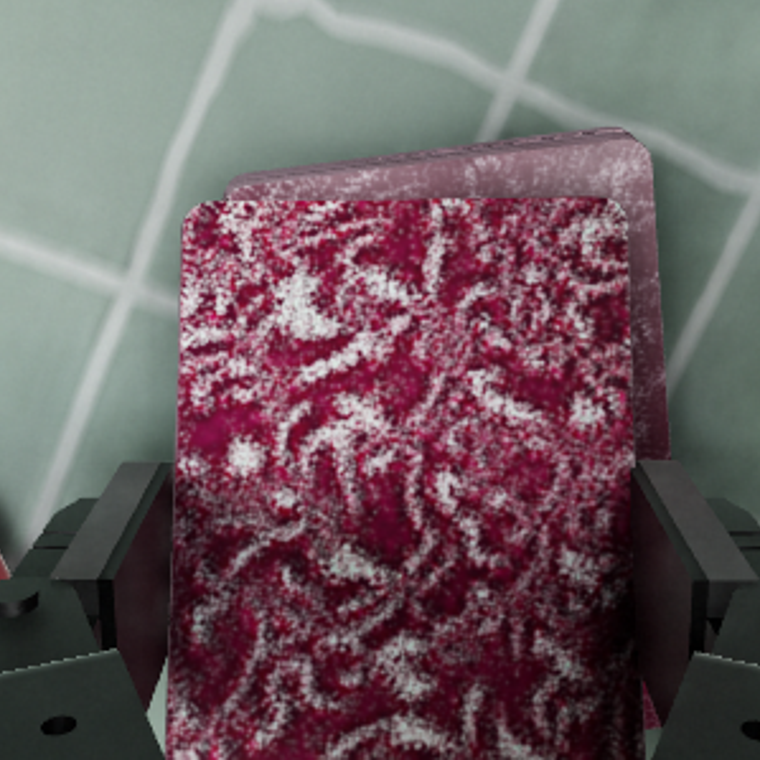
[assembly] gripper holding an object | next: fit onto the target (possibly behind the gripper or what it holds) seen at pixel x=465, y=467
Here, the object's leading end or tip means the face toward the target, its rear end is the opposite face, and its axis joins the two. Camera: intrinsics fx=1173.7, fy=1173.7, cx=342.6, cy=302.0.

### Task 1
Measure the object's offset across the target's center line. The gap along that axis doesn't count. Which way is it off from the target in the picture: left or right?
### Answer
Left
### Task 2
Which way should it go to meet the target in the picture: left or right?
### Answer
Right
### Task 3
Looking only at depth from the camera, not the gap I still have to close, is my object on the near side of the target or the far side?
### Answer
It's on the far side.
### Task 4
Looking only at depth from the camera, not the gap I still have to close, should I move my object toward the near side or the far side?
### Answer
Toward the near side.
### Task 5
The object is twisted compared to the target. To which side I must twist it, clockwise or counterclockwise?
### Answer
Counterclockwise
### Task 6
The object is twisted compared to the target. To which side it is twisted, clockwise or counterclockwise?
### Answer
Clockwise
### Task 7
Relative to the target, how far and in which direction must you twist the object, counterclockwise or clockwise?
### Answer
Twist it 7° counterclockwise.
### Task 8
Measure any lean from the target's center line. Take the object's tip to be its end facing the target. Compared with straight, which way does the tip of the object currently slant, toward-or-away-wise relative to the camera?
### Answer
Away from the camera
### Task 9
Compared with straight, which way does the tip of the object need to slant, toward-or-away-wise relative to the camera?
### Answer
Toward the camera
